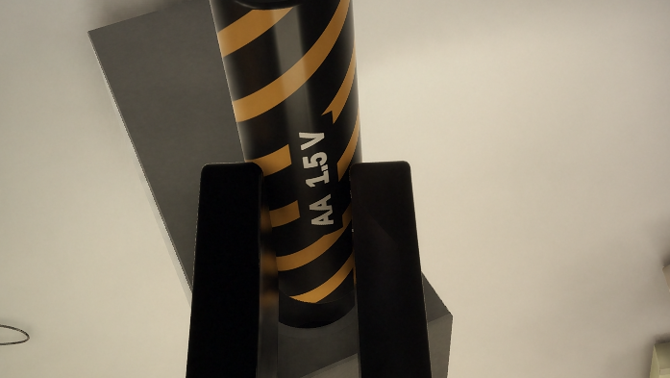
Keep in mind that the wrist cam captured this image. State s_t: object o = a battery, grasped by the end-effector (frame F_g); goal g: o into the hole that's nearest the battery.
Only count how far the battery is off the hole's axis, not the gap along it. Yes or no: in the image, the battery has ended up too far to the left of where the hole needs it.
No
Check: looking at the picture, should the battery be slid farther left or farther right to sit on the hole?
Farther left
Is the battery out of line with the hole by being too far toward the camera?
Yes
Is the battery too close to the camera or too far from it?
Too close
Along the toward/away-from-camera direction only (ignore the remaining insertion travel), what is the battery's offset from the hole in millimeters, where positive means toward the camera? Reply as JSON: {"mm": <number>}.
{"mm": 3}
